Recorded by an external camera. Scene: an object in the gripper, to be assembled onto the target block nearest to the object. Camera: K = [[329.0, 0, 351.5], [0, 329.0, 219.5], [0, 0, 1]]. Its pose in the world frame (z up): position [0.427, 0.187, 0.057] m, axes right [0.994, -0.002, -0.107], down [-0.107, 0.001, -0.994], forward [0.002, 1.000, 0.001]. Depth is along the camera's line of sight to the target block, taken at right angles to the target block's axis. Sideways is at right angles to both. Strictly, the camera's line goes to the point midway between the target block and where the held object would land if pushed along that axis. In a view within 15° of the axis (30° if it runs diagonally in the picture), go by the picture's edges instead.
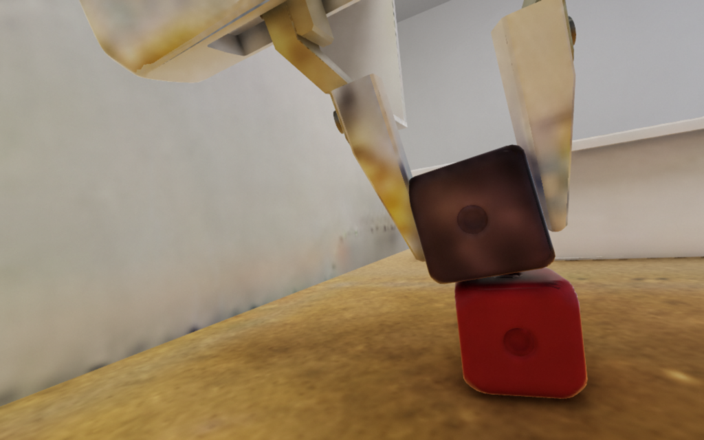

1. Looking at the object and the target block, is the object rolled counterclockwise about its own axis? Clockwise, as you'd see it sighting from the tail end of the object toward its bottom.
No

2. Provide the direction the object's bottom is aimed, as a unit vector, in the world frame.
[0.15, -0.05, -0.99]

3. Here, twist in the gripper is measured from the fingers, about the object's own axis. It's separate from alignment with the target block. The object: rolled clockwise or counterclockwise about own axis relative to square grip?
Clockwise

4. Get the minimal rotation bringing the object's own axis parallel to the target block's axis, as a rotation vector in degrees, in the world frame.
[3, 9, 0]

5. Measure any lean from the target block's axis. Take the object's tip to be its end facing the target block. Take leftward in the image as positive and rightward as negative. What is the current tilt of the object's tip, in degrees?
-9°

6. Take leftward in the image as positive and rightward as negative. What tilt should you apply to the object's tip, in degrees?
9°

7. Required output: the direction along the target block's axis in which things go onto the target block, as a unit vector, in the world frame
[0.00, 0.00, -1.00]
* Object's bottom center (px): (494, 266)
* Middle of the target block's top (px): (505, 274)
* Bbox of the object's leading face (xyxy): [432, 247, 557, 287]
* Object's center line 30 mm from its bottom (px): (470, 181)
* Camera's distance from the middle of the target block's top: 12.3 cm
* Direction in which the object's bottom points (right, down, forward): [0.26, 0.97, -0.05]
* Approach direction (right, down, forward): [0.11, 0.99, 0.00]
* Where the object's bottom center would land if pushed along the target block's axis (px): (495, 275)
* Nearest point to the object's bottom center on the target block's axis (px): (504, 265)
